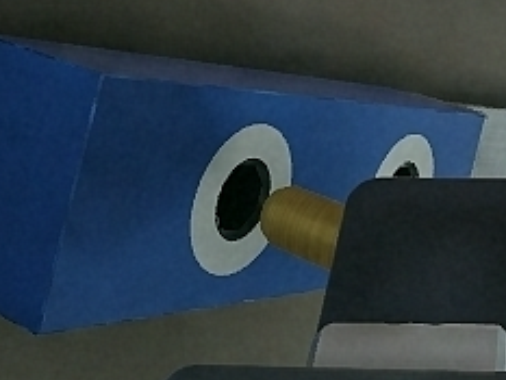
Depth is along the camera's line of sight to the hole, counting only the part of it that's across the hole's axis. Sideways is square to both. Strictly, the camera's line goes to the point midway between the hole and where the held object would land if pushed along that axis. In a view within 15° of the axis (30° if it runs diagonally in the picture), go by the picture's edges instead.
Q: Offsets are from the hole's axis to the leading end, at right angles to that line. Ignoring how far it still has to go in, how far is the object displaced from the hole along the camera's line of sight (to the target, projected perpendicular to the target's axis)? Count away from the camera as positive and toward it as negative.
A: -6 mm
